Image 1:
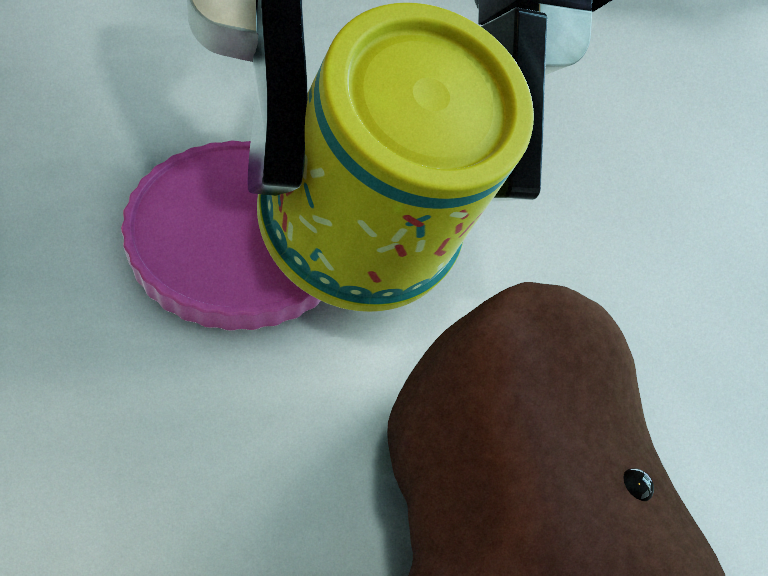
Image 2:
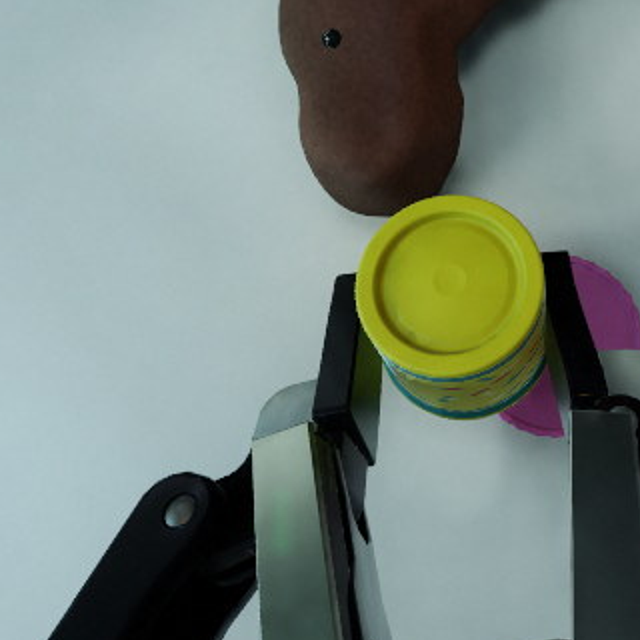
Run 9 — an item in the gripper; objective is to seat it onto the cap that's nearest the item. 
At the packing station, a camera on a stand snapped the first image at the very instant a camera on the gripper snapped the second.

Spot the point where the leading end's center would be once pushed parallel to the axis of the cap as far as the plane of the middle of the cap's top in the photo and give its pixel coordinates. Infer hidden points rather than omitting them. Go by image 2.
(465, 329)
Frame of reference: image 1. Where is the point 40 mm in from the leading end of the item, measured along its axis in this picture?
(419, 114)
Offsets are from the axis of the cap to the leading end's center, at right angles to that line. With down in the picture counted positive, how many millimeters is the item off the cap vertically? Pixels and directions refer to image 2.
-4.0 mm
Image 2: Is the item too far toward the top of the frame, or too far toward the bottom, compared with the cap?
Too far toward the top
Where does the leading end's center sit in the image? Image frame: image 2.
(466, 330)
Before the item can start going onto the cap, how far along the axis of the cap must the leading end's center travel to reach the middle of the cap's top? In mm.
9.8 mm
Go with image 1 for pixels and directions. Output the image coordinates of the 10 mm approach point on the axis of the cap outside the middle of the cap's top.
(241, 193)
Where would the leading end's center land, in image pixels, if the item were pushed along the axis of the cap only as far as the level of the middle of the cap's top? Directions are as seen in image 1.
(356, 241)
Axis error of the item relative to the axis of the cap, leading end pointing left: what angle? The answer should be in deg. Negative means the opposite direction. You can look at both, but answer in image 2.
-6.8
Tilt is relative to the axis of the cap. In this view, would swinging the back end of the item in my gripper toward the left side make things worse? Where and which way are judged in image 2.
Yes
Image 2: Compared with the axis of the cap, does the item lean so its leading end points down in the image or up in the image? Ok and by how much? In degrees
Down, 13.8 degrees
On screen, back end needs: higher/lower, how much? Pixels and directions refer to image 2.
Lower, 13.8°
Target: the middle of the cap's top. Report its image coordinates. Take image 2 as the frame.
(556, 343)
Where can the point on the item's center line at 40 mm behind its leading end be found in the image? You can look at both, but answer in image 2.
(452, 288)
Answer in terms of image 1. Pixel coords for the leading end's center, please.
(361, 214)
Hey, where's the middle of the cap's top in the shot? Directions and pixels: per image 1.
(241, 222)
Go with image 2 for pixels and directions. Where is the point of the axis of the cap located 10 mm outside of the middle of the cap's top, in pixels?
(564, 344)
